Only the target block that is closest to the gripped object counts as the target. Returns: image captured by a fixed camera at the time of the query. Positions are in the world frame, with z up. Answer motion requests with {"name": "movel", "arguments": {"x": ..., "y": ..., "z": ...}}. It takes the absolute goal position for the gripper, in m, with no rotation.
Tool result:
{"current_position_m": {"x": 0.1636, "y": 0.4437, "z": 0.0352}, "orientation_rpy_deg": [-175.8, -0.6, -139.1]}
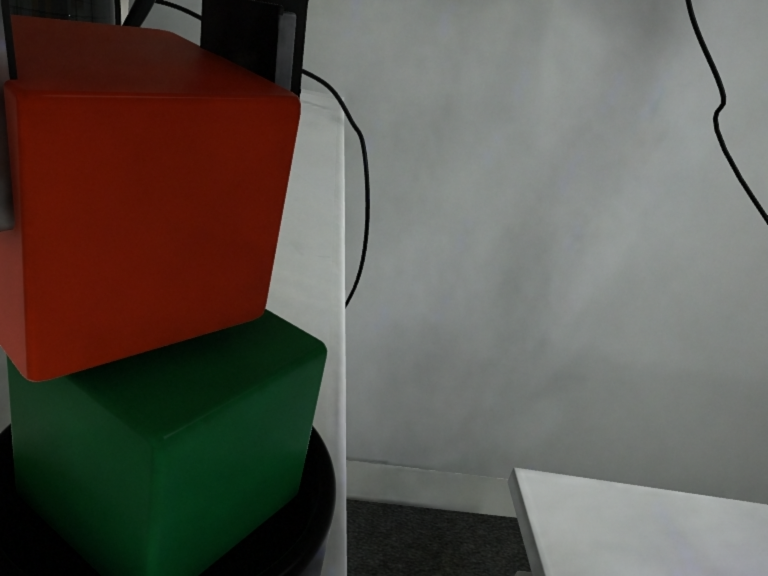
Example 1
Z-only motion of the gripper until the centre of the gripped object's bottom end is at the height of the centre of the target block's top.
{"name": "movel", "arguments": {"x": 0.1636, "y": 0.4437, "z": 0.0284}}

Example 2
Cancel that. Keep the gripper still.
{"name": "movel", "arguments": {"x": 0.1636, "y": 0.4437, "z": 0.0352}}
